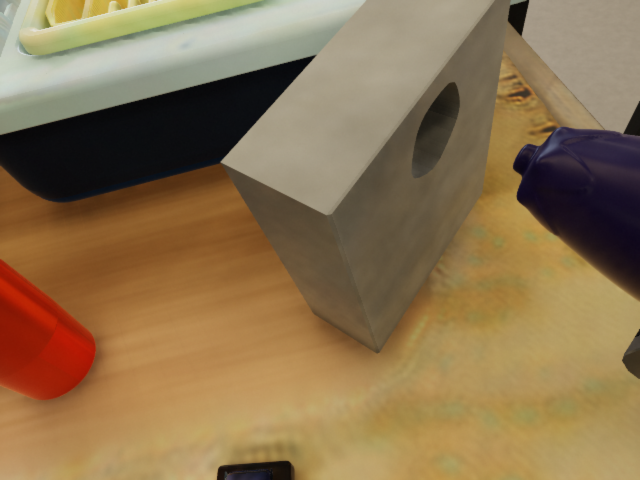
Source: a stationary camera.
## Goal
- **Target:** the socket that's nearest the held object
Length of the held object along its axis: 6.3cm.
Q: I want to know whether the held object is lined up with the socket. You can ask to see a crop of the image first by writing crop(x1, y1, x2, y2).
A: crop(330, 0, 640, 310)
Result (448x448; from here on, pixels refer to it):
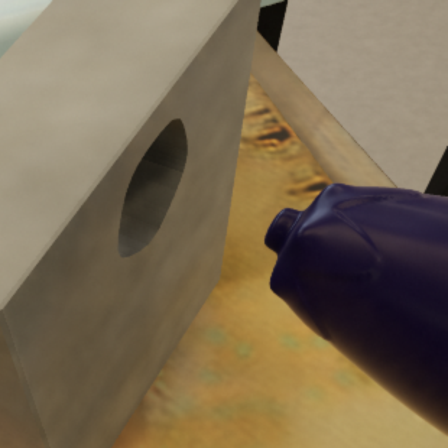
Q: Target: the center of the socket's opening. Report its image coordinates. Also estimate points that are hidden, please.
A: (153, 192)
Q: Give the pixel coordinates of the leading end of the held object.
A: (270, 224)
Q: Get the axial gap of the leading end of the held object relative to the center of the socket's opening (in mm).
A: 22 mm
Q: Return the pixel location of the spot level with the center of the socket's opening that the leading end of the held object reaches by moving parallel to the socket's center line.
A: (154, 183)
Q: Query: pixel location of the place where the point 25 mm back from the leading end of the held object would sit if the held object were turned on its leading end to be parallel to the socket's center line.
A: (433, 281)
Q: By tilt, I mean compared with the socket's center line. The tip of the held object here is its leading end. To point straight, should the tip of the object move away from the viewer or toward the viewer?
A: away
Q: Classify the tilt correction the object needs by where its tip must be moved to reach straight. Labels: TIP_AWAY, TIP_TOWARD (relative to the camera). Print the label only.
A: TIP_AWAY
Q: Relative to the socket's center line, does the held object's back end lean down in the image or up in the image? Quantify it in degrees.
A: down, 5 degrees
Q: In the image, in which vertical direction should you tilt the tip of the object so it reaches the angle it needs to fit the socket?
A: Down
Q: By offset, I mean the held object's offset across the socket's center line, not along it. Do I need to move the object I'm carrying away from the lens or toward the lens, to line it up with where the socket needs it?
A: I need to move it away from the lens.
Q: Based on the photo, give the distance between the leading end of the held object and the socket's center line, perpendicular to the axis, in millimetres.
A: 2 mm
